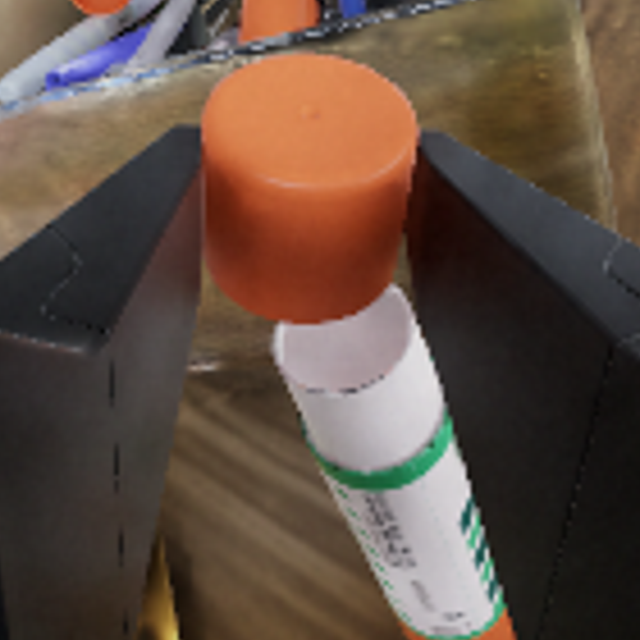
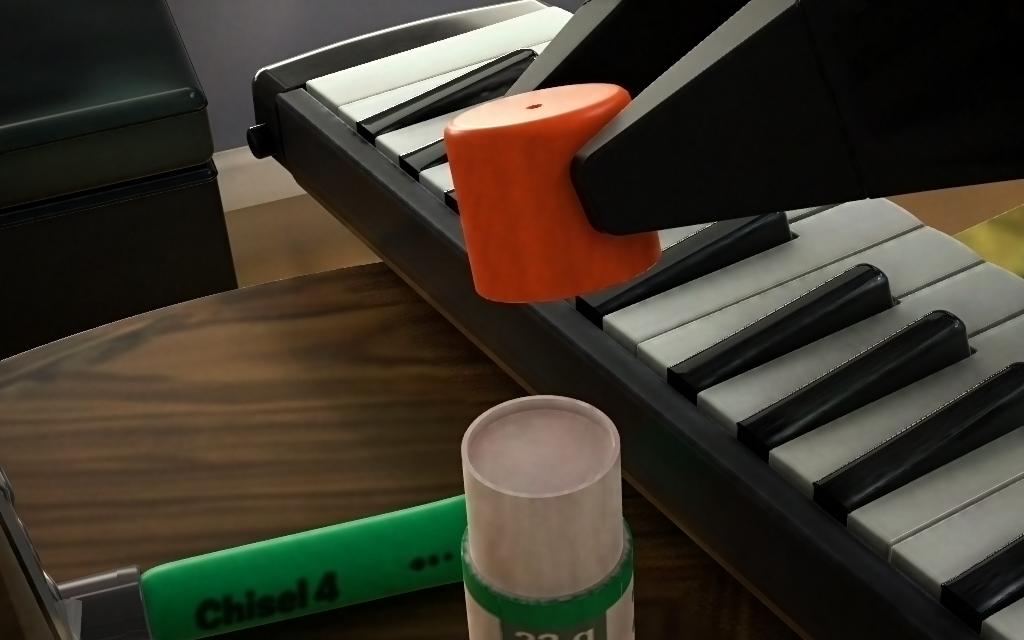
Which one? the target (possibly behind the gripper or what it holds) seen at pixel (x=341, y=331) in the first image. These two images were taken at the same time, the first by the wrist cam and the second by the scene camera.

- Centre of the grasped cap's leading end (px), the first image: (299, 246)
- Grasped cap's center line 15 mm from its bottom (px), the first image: (305, 163)
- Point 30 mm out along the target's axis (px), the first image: (283, 195)
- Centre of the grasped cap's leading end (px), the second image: (568, 271)
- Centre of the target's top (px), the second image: (540, 444)
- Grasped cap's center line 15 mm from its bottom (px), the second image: (546, 165)
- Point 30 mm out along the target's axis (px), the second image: (530, 271)
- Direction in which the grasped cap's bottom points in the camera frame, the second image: [0.20, 0.94, 0.29]
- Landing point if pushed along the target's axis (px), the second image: (575, 422)
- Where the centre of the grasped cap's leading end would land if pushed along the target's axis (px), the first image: (351, 366)
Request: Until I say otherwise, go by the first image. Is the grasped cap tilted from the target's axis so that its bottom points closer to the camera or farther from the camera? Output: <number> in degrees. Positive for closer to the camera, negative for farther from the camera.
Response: -8
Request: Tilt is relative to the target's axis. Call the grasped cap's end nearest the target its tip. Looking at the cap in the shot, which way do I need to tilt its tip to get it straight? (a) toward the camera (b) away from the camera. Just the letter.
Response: a
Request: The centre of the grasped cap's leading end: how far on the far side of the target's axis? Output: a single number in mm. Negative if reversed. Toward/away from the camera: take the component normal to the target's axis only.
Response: -7
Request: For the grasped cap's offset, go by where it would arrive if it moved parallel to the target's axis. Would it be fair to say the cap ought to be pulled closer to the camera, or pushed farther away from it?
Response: pushed
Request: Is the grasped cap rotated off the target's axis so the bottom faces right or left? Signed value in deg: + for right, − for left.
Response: -19
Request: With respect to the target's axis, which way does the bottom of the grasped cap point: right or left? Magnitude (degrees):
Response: 19° left
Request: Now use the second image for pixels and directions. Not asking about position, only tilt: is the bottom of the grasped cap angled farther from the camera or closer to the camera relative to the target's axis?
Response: Closer
